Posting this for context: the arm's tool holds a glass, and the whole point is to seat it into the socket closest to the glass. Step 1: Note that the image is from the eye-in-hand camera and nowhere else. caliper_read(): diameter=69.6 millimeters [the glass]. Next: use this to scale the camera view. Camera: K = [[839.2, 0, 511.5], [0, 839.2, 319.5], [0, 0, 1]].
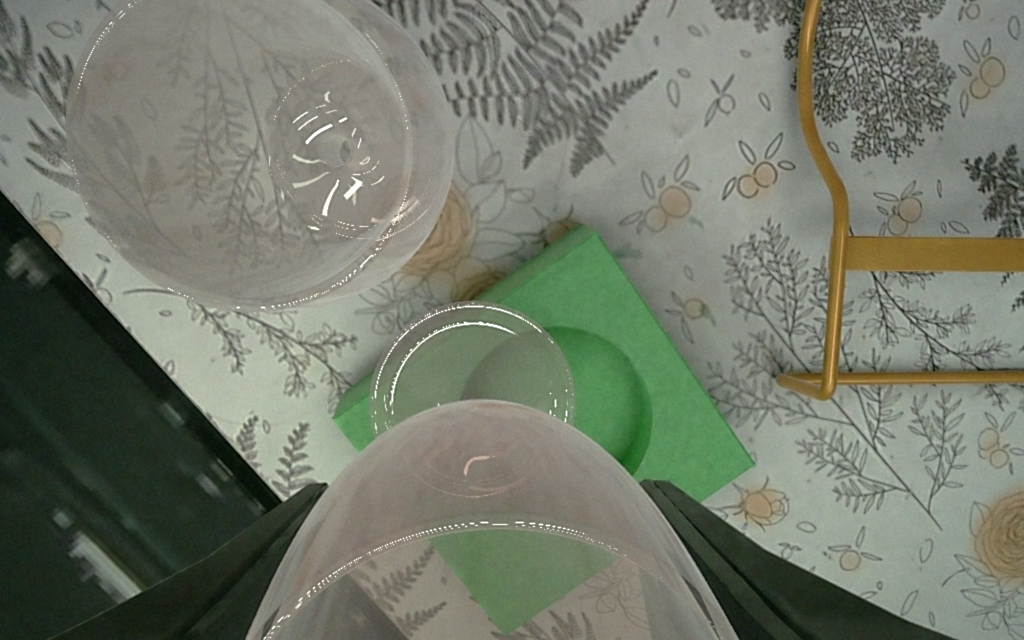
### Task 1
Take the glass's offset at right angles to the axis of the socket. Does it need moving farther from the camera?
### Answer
Yes.
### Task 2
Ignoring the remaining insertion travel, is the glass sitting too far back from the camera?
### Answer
No.
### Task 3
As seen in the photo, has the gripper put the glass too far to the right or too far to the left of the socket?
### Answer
It has put it too far to the left.
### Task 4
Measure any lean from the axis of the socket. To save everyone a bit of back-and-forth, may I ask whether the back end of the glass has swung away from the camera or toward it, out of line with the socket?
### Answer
Toward
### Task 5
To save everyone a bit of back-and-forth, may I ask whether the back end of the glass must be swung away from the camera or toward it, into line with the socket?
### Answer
Away
